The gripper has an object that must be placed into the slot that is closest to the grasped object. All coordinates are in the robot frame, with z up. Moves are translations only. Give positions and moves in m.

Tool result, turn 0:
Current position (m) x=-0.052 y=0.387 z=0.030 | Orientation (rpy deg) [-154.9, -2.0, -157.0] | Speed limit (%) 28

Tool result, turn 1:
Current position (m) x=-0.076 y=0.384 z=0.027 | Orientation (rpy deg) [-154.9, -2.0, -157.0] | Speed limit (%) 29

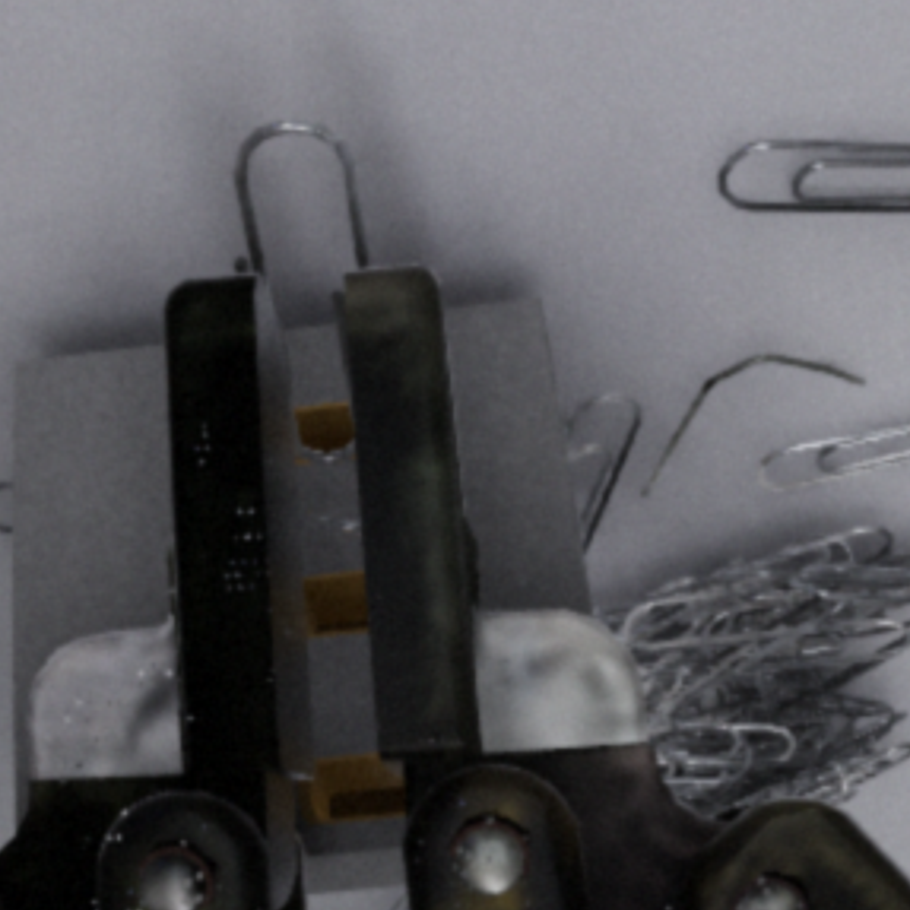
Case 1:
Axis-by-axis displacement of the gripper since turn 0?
x=-0.024 y=-0.003 z=-0.003
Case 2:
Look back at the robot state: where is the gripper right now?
x=-0.076 y=0.384 z=0.027
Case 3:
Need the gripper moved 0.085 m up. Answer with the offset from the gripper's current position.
x=0.000 y=0.000 z=0.085
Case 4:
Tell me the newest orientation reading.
[-154.9, -2.0, -157.0]
